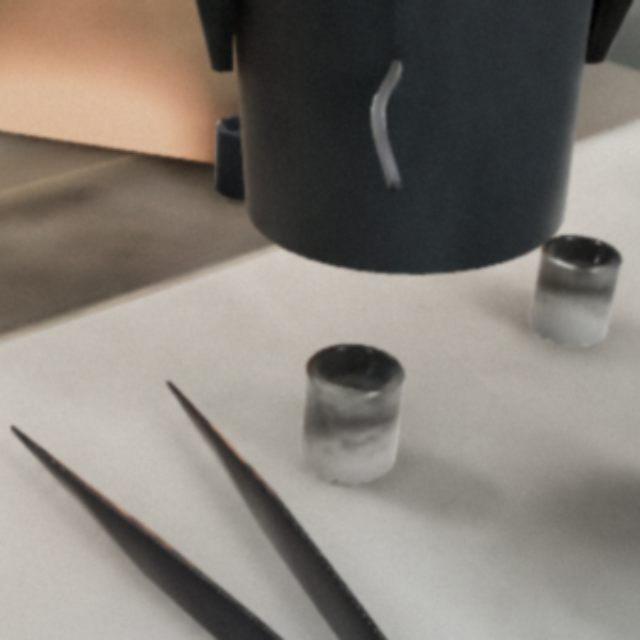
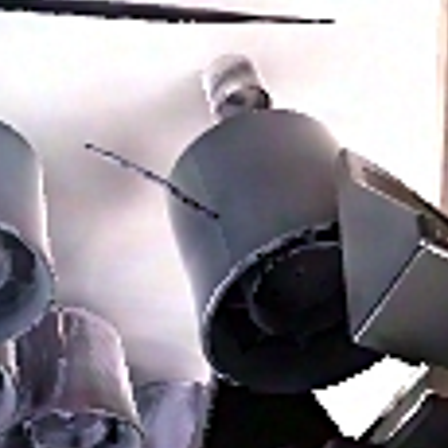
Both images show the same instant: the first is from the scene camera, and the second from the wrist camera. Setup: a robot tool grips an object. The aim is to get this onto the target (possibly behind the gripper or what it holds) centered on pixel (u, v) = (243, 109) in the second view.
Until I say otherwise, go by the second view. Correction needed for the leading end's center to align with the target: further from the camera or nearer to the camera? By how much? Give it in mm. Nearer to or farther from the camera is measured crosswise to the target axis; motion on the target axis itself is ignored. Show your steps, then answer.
The second view: leading end at [258, 189], target at [243, 109]
The first view: leading end at [405, 202], target at [356, 367]
Let g be the gap along the axis, d the offset away from the second view's camera, and s the offset to the right in the second view
s ≈ -4.5 mm
In the second view it looks 21.9 mm out along the axis: 0.61 g + 0.8 d + 0.01 s = 21.9
In the first view it looks 27.7 mm out along the axis: 0.86 g + 0.44 d + 0.27 s = 27.7
Solving: g = 32.1 mm, d = 2.9 mm
Answer: nearer, 2.9 mm
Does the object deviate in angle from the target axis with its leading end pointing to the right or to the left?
left
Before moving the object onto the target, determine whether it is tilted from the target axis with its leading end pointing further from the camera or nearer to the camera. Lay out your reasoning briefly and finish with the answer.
If it were straight, the object would be seen about 43° from end-on
It's seen about 40° from end-on
Its rear end leans 43 - 40 = 3° nearer to the camera, so its leading end points further from the camera
Answer: further
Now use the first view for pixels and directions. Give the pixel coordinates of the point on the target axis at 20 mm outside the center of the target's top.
[365, 266]
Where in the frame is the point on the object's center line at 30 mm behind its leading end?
[410, 19]
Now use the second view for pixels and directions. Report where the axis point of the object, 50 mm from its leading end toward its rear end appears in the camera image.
[323, 315]
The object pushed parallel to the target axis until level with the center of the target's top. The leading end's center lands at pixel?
[232, 122]
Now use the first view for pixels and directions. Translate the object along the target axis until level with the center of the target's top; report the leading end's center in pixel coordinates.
[386, 369]
